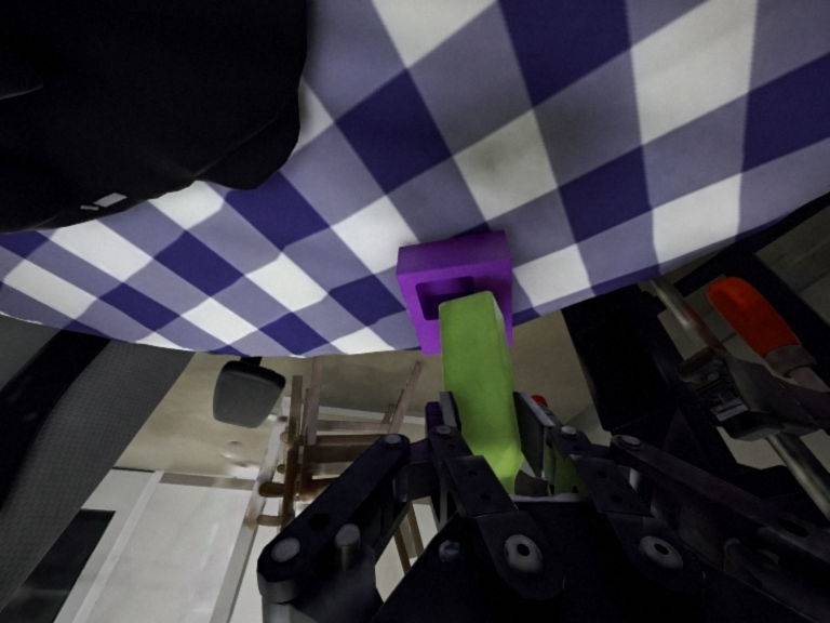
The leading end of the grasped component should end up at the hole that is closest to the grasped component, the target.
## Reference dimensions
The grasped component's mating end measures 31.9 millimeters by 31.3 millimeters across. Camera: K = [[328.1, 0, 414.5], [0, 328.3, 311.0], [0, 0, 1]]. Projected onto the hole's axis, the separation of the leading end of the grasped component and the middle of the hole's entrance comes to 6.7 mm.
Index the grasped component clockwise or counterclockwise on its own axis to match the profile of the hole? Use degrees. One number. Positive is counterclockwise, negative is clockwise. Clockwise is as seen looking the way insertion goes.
-13
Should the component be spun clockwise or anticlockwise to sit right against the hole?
clockwise
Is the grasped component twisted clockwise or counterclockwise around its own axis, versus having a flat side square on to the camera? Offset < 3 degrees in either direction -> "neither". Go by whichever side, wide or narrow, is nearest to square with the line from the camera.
Counterclockwise
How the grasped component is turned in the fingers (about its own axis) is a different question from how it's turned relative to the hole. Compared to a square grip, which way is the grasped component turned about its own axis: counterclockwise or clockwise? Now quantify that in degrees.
Counterclockwise, 26 degrees
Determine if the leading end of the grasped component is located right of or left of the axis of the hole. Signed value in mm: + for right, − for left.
+14
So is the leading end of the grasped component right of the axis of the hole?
Yes
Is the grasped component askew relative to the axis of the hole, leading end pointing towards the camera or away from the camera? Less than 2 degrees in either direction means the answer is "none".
Towards
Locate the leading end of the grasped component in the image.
(471, 307)
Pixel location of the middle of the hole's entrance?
(447, 299)
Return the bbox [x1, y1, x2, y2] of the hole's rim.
[413, 275, 477, 320]
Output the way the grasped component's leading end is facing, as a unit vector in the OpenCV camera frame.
[-0.02, -0.85, 0.52]
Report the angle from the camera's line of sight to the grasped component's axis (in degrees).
59 degrees
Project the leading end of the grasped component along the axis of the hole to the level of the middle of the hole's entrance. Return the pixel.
(470, 300)
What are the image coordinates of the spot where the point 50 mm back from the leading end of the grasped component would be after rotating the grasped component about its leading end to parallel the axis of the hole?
(479, 380)
